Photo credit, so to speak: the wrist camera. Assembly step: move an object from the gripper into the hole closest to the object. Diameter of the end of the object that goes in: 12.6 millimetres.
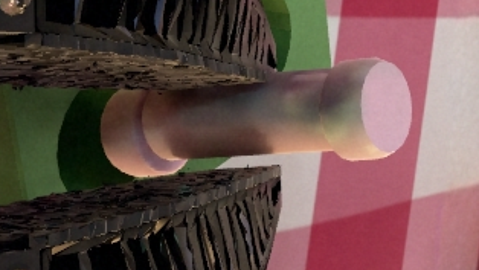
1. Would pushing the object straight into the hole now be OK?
No. Swing the object's back end 12° toward the bottom of the picture and 6° further from the camera, pivoting on its leading end. Then slide it straight in.
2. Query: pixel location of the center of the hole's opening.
(106, 137)
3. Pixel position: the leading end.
(131, 129)
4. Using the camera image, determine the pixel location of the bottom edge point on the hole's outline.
(88, 205)
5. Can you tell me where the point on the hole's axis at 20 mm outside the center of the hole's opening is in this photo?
(236, 160)
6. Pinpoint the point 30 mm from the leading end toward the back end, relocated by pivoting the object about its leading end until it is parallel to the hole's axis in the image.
(330, 164)
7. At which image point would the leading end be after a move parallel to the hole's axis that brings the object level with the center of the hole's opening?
(108, 126)
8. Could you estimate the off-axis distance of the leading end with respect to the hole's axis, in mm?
1.6 mm
